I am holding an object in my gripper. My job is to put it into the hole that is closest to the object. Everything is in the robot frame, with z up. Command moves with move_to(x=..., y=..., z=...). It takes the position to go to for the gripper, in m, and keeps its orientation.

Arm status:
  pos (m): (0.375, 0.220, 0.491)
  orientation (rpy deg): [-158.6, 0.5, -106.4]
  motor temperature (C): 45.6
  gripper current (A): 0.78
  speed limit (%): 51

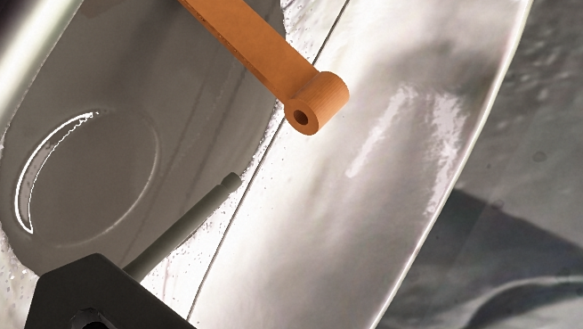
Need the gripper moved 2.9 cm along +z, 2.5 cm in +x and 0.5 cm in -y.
move_to(x=0.400, y=0.215, z=0.520)
